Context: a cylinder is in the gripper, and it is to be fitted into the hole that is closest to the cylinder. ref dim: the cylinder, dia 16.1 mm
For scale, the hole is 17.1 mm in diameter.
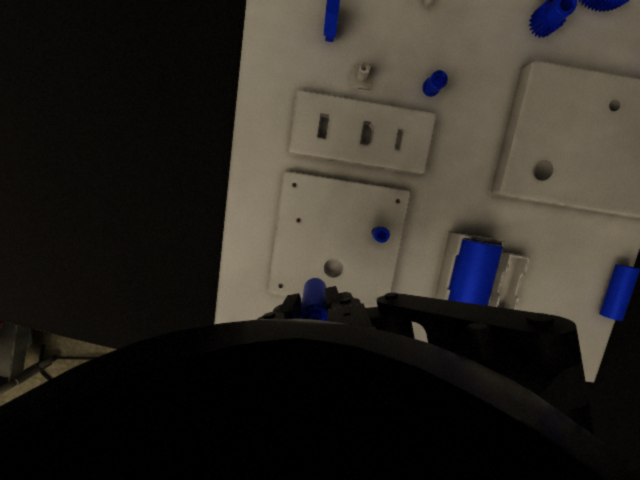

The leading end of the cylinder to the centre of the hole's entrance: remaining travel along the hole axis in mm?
Unclear from this far: roughly 45 to 69 mm. A closer look would help.
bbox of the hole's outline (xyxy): [323, 258, 343, 277]
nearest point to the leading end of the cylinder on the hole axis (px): (338, 286)
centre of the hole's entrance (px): (333, 268)
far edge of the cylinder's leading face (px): (316, 299)
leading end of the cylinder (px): (315, 288)
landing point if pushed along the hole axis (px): (315, 270)
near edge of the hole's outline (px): (332, 258)
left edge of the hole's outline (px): (323, 269)
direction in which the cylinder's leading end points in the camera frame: [-0.02, -0.14, 0.99]
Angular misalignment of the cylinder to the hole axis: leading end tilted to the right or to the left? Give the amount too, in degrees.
0 degrees
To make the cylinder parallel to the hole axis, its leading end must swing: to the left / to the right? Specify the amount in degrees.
0 degrees
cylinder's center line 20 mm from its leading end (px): (315, 298)
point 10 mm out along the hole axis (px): (334, 271)
